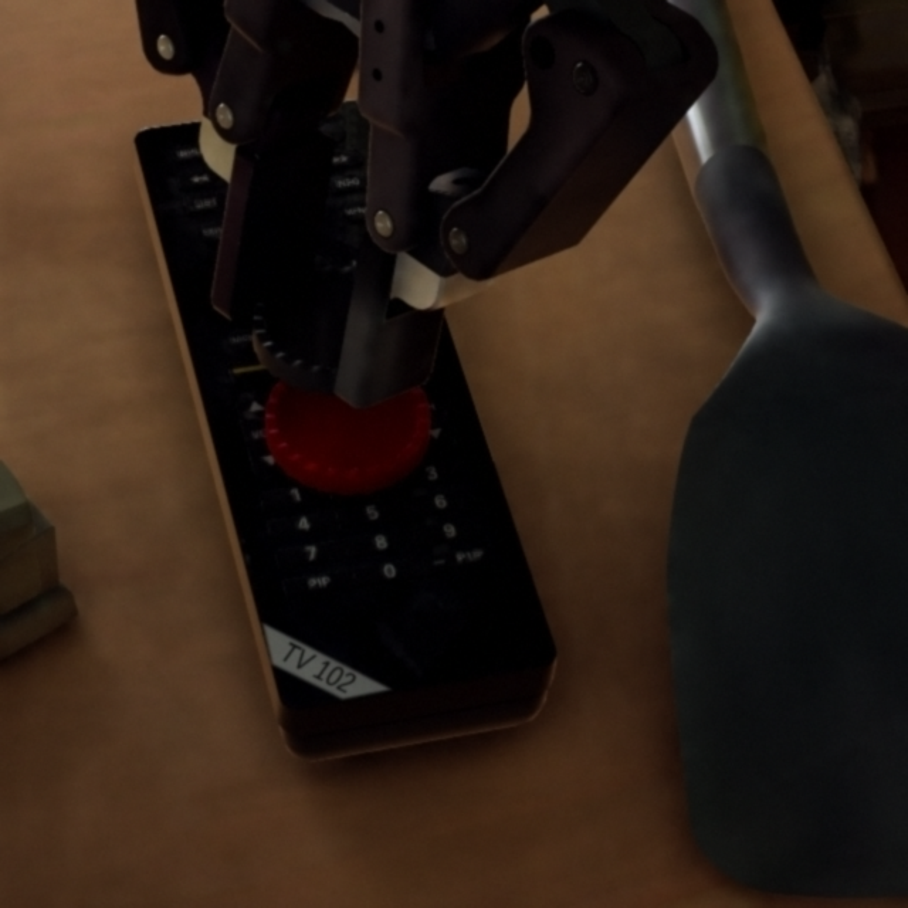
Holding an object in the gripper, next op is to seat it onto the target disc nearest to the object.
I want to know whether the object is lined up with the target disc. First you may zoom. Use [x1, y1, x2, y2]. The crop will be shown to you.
[160, 240, 520, 600]
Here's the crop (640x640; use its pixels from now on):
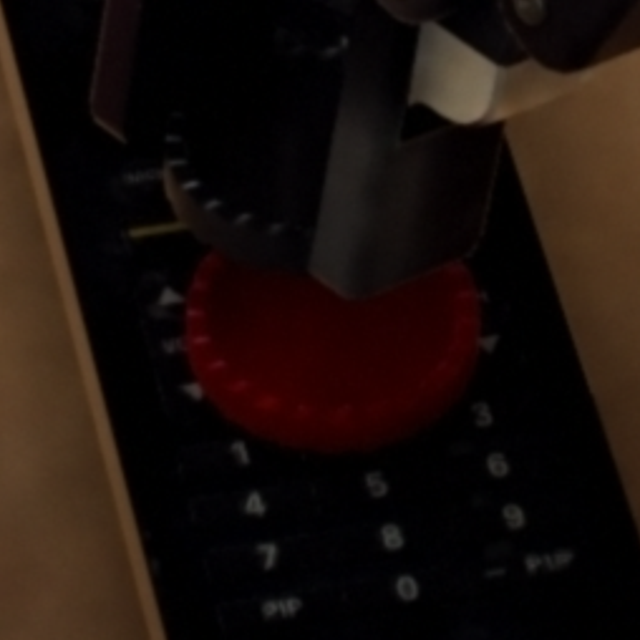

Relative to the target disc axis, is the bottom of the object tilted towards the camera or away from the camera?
Towards

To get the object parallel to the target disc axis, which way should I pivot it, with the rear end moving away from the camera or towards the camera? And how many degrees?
7° towards

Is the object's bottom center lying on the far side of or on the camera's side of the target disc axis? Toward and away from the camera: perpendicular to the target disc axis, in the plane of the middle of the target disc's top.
Far side

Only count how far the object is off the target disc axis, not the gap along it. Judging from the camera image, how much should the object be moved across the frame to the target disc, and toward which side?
2.8 mm toward the right

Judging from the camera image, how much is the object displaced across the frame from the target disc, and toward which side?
2.8 mm toward the left

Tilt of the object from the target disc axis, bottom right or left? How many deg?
1° right

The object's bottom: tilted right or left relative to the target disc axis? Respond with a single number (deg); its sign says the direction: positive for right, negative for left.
1
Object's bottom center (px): (312, 181)
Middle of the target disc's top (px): (333, 308)
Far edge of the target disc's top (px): (336, 198)
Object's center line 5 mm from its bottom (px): (312, 147)
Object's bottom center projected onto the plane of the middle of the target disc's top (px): (310, 249)
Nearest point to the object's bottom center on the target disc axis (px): (335, 240)
